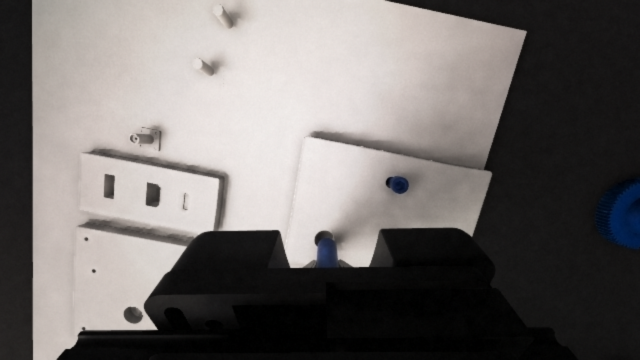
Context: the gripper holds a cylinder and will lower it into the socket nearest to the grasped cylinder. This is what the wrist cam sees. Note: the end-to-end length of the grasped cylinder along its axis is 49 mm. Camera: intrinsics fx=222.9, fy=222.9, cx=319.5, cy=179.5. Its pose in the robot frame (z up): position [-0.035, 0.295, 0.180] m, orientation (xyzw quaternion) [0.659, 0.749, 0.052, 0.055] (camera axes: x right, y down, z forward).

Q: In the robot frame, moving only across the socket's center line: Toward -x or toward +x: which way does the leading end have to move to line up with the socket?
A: -x
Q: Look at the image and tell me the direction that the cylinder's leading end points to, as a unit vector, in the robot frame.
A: [-0.02, 0.01, -1.00]
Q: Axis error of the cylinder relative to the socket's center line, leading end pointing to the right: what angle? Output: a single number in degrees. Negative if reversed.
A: +1
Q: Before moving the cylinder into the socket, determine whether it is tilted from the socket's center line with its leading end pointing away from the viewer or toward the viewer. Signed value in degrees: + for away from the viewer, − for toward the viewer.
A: -1
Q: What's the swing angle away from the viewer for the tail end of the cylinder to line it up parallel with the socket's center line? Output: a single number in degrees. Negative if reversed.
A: -1
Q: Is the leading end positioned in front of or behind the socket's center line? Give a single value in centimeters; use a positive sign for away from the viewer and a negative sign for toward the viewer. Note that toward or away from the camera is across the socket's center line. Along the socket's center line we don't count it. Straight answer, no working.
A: +0.41
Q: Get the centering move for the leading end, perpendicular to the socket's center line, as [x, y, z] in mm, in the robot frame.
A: [-3.7, -2.7, 0.0]
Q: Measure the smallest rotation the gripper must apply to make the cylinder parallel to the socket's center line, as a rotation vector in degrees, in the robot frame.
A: [0, -1, 0]
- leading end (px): (327, 246)
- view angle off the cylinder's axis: 26 deg
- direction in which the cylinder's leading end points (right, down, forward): [0.02, -0.17, 0.99]
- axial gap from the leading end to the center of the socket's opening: 0.34 cm
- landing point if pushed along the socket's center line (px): (327, 244)
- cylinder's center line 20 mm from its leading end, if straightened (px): (327, 258)
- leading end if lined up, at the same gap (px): (324, 241)
